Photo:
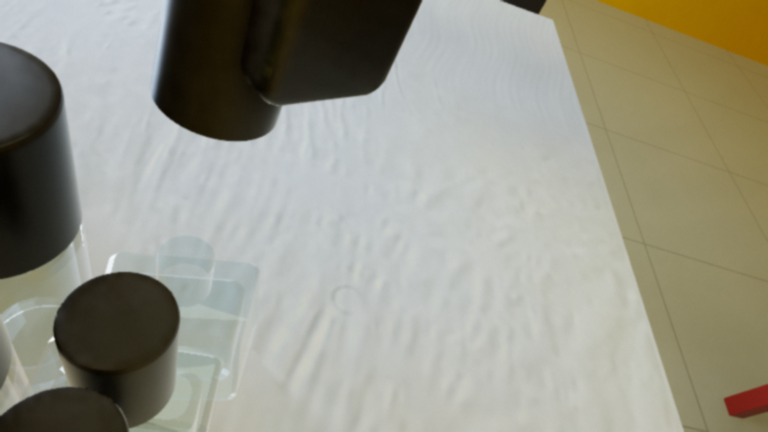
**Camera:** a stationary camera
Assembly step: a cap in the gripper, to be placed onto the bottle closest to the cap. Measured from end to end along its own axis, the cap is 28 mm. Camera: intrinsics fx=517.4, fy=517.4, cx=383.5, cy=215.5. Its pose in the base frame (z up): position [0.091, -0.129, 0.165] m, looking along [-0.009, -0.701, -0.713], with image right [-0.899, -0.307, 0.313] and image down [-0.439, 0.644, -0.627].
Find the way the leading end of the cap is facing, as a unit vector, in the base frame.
[0.07, 0.10, -0.99]
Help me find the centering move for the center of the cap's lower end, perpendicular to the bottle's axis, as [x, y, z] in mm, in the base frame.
[4.4, -2.0, 0.0]
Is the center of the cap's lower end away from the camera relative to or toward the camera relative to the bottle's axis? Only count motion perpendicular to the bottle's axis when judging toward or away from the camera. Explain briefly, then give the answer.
Leading end at (217,99), bottle at (186,257)
Gap along the axis ≈ 49.0 mm
Pushed straight on, it lands at (198,272)
Its miss has a component of 14.3 px toward the camera
Scale that way ≈ 3.73 px/mm
Offset = 14.3 / 3.73 = 3.8 mm
Final answer: Toward
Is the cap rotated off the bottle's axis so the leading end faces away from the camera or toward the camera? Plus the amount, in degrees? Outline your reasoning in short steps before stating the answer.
Leading end at (217,99)
10 mm back along its center line: (231,43)
If it were straight, that would be at (223,44)
The difference has a component of 2.4 px away from the camera
At about 4.01 px/mm, that's 2.4 / 4.01 = 0.6 mm
Its top leans asin(0.6 / 10) = 3° that way, so its leading end points toward the camera
Final answer: Toward, 3 degrees
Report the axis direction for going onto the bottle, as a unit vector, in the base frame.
[0.00, 0.00, -1.00]
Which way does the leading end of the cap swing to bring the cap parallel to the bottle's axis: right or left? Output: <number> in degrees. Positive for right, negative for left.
6
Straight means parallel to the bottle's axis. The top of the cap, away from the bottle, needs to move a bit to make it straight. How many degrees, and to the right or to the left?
6° to the left
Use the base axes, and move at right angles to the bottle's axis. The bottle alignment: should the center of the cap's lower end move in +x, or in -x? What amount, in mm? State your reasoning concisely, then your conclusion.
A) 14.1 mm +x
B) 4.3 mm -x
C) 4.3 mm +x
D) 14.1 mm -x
Move right ≈ -2.9 mm, along [-0.88, -0.47, 0.00]
Move away from the camera ≈ 3.8 mm, along [0.47, -0.88, 0.00]
x: -2.9 × -0.88 + 3.8 × 0.47 = 4.3 mm
Final answer: C
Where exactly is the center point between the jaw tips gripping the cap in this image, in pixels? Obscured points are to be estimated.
(275,40)
